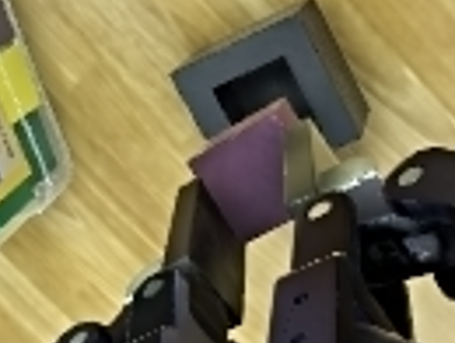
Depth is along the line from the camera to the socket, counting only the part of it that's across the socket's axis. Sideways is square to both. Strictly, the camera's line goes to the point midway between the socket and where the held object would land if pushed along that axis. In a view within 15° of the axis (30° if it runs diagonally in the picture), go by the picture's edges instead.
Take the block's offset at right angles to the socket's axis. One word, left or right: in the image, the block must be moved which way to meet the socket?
left
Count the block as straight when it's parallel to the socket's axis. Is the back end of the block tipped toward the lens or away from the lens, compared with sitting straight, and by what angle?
Toward the lens, 12°
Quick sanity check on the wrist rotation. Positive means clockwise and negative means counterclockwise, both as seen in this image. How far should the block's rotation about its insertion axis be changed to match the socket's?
4°
